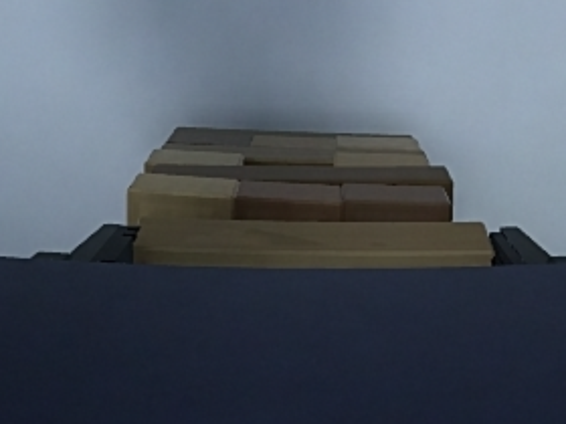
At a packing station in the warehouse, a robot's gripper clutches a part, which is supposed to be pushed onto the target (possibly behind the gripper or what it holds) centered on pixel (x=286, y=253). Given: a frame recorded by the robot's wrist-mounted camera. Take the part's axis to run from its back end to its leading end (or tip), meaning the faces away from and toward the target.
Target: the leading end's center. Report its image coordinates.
x=310, y=270
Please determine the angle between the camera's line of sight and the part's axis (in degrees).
29 degrees
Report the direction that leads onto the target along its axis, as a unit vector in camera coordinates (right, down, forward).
[-0.05, -0.06, 1.00]
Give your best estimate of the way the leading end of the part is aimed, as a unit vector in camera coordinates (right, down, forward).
[-0.05, -0.20, 0.98]
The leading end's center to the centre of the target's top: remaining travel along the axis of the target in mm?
7.7 mm
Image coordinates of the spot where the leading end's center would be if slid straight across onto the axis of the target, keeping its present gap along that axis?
x=284, y=266
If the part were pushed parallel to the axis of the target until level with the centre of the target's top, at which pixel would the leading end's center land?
x=311, y=256
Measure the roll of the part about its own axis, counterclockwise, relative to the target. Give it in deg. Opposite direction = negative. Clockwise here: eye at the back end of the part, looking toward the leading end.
1
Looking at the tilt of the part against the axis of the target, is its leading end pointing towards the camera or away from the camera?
towards
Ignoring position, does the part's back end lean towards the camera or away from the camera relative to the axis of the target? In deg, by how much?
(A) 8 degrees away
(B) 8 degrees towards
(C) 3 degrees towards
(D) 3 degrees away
A
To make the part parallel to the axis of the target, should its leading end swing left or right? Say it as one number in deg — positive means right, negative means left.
1
